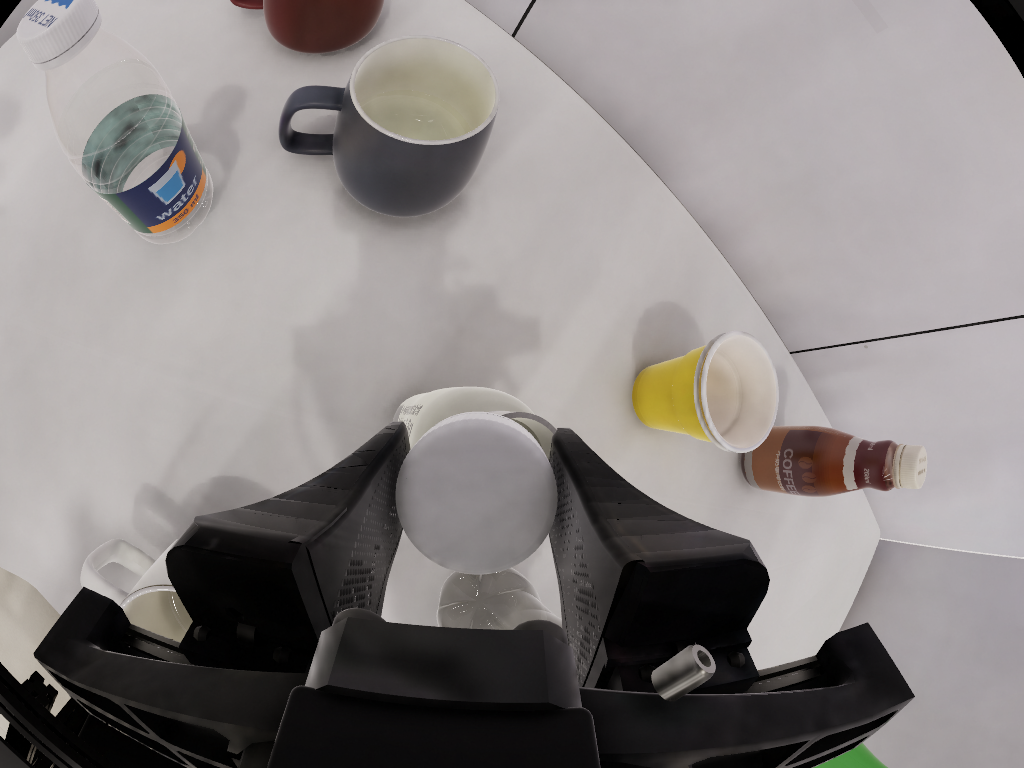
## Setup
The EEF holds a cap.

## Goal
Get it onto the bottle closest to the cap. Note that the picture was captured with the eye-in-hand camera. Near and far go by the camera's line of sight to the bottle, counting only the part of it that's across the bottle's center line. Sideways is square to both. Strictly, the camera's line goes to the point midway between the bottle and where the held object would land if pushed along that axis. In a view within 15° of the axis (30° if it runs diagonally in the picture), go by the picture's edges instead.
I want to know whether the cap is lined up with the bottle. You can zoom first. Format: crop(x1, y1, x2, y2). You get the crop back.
crop(290, 330, 610, 650)
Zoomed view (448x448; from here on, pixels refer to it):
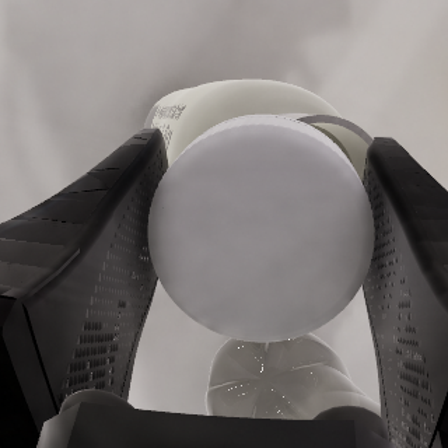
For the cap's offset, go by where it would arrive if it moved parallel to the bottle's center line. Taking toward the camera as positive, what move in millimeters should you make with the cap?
-12.9 mm
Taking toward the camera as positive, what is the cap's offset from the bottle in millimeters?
12.9 mm
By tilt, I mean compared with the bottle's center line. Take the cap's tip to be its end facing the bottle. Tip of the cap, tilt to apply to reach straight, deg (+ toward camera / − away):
14.8°
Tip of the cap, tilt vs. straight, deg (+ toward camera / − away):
-14.8°
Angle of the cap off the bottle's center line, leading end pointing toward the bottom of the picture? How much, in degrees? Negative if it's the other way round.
-11.2
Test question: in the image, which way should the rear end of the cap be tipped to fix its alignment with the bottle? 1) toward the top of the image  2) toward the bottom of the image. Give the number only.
1
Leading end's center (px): (263, 215)
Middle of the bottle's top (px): (321, 193)
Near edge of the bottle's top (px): (250, 163)
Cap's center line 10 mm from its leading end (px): (261, 228)
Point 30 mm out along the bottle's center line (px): (386, 212)
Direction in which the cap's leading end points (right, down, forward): [-0.05, -0.01, 1.00]
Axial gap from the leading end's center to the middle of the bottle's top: 8.7 mm
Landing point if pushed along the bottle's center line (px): (251, 209)
